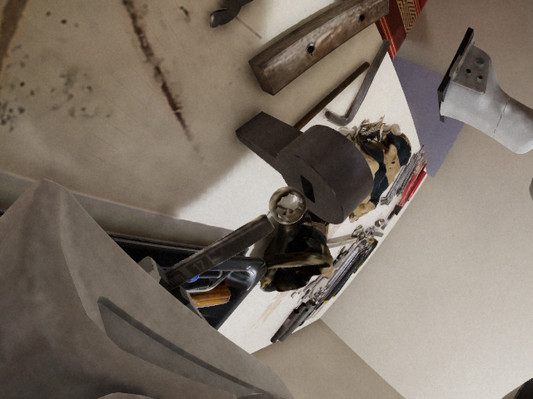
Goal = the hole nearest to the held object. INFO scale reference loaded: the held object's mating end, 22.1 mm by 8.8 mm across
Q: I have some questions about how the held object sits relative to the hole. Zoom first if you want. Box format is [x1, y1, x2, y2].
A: [190, 130, 390, 330]
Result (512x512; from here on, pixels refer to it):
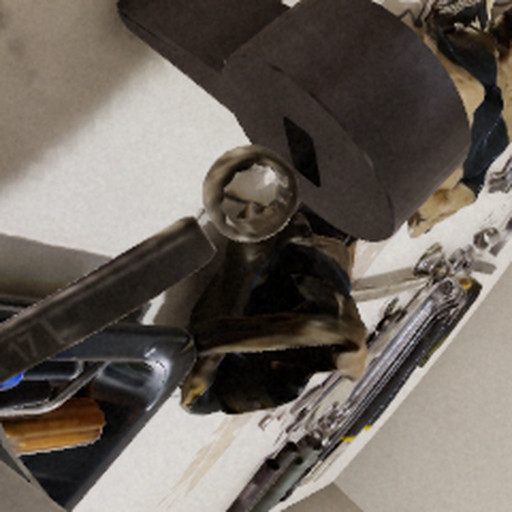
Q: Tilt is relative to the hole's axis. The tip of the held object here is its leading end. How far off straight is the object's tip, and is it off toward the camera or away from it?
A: 8°, toward the camera
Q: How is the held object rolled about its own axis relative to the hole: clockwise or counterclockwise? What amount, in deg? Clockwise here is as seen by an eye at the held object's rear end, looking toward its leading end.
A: counterclockwise, 30°
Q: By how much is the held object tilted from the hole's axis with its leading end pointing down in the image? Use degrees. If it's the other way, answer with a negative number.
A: +10
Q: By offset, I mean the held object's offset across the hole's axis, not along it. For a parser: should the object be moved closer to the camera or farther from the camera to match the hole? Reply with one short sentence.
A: It should be moved farther from the camera.
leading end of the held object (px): (290, 168)
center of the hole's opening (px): (302, 153)
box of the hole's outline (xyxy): [281, 113, 321, 190]
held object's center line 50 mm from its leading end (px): (105, 280)
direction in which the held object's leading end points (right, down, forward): [0.85, -0.52, 0.04]
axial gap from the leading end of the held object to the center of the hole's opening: 6.7 mm
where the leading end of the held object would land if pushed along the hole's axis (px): (310, 150)
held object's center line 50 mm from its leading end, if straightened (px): (126, 312)
